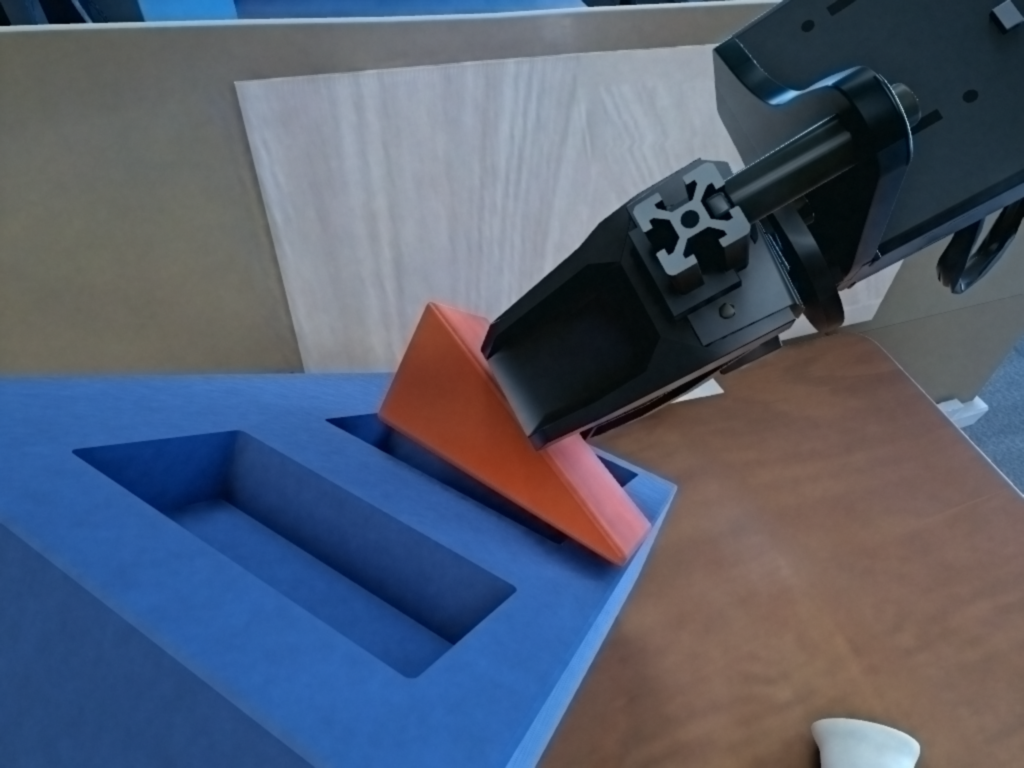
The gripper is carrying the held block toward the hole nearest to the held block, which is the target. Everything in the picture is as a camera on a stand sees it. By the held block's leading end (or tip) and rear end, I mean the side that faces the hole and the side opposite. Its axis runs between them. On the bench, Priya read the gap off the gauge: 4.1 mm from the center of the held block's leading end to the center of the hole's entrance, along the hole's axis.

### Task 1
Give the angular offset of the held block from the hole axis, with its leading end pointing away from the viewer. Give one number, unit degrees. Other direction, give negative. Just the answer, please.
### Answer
-0.9
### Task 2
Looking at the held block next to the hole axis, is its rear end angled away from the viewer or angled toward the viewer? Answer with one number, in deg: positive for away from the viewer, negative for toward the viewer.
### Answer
0.9
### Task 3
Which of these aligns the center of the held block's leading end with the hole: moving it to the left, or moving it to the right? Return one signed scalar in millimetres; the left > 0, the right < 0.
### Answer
11.0
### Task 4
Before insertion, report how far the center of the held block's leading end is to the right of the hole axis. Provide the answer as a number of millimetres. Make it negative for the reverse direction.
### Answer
11.0
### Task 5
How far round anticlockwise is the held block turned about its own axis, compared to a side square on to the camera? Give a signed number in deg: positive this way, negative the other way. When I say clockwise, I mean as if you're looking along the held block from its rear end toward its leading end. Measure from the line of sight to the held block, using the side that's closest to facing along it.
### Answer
-14.3
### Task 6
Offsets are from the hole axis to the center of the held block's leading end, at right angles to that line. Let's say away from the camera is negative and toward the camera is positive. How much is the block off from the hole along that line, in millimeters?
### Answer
+8.2 mm
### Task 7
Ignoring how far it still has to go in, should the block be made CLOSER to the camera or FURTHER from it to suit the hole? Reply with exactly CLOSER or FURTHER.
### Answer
FURTHER
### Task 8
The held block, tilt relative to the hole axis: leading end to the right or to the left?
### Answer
left
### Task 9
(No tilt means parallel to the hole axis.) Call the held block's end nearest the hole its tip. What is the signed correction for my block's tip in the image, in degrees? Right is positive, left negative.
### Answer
4.7°
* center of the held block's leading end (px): (515, 479)
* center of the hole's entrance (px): (466, 466)
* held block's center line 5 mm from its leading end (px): (525, 458)
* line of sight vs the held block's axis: 73.8 deg
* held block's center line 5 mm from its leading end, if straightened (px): (523, 457)
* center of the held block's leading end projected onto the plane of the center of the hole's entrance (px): (508, 496)
